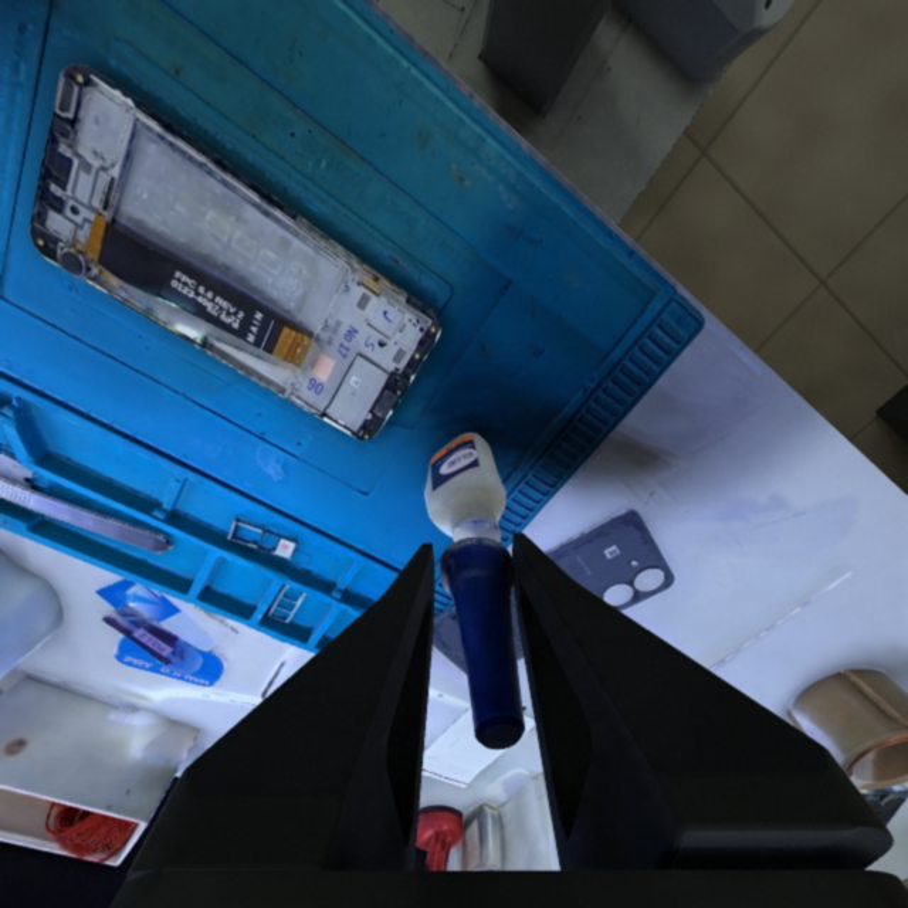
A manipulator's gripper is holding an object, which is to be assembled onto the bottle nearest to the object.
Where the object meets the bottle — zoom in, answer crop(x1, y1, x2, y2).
crop(280, 420, 650, 790)
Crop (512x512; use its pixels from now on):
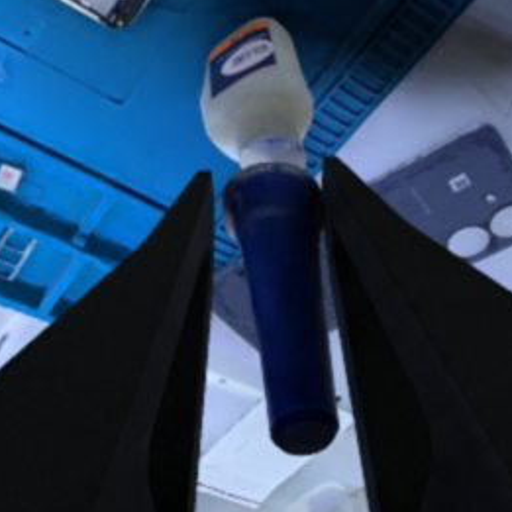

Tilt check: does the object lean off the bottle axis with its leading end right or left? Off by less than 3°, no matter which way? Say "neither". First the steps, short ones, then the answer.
Leading end at (271, 198)
30 mm back along its center line: (289, 318)
If it were straight, that would be at (286, 318)
The difference has a component of 3.3 px right
At about 5.87 px/mm, that's 3.3 / 5.87 = 0.6 mm
Its tail end leans asin(0.6 / 30) = 1° that way, so its leading end points left
So: neither

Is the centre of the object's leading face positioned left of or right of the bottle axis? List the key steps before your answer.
Leading end at (271, 198), bottle at (272, 161)
Gap along the axis ≈ 19.5 mm
Pushed straight on, it lands at (264, 148)
Its miss has a component of 6.1 px left
Scale that way ≈ 3.8 px/mm
Offset = 6.1 / 3.8 = 1.6 mm
So: left

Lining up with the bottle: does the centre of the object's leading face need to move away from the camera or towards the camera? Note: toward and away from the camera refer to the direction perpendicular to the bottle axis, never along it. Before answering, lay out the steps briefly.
Leading end at (271, 198), bottle at (272, 161)
Gap along the axis ≈ 19.5 mm
Pushed straight on, it lands at (264, 148)
Its miss has a component of 14.4 px towards the camera
Scale that way ≈ 3.14 px/mm
Offset = 14.4 / 3.14 = 4.6 mm
So: away

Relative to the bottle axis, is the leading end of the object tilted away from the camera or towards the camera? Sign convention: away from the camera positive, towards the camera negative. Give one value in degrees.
0

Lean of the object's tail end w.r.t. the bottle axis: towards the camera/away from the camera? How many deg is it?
0°

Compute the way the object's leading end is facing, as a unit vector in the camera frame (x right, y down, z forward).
[-0.05, -0.40, 0.91]

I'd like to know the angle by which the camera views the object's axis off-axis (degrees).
41

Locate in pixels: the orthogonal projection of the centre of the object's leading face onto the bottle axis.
(280, 213)
